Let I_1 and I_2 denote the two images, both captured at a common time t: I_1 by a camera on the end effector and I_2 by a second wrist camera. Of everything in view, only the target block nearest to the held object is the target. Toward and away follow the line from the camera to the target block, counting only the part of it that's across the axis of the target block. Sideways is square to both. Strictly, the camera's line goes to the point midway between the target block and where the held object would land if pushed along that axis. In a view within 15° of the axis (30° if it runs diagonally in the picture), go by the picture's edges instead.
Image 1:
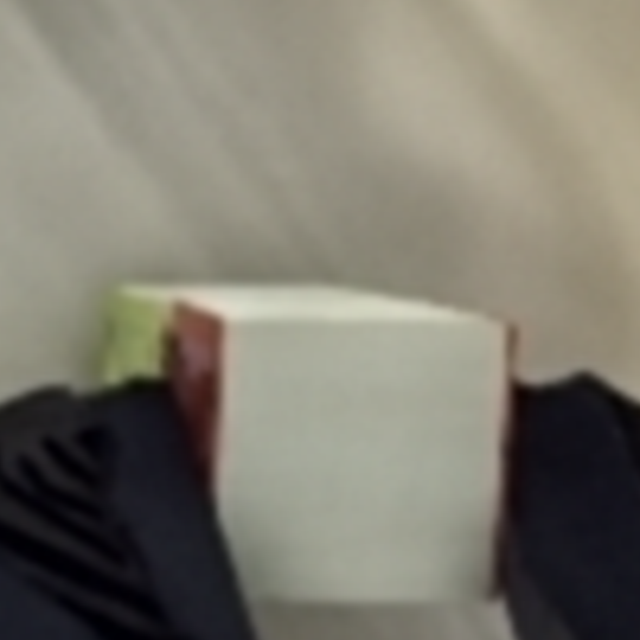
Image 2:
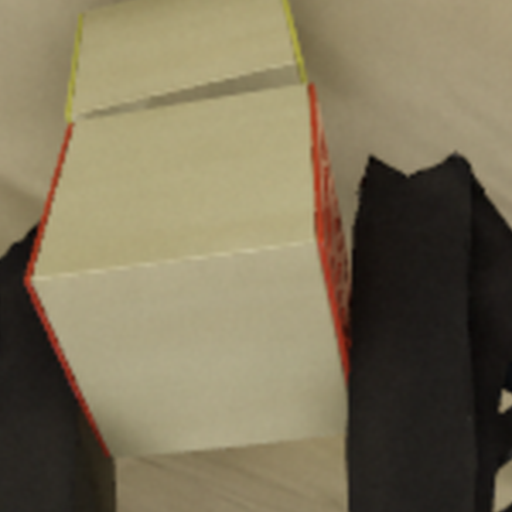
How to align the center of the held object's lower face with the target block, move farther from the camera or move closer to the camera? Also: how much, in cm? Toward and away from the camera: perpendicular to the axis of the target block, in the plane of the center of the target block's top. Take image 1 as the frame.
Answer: Closer, 0.04 cm
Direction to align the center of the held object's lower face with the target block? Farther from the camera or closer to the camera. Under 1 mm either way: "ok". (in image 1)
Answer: ok
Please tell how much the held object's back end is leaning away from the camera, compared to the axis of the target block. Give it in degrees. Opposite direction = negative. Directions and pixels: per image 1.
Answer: -5
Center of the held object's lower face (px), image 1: (295, 425)
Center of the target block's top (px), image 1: (281, 423)
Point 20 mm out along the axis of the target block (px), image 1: (339, 448)
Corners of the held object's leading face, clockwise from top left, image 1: (171, 298), (431, 303), (416, 549), (162, 545)
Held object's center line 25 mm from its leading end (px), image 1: (350, 456)
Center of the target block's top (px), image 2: (210, 181)
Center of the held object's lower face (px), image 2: (215, 196)
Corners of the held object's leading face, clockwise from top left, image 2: (68, 121), (314, 80), (349, 264), (131, 293)
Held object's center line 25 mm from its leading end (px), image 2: (204, 337)
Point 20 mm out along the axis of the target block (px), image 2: (218, 284)
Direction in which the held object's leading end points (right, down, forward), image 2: [0.04, -0.56, 0.83]
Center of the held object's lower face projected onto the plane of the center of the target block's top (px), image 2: (213, 178)
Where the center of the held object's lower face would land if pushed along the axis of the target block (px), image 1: (285, 420)
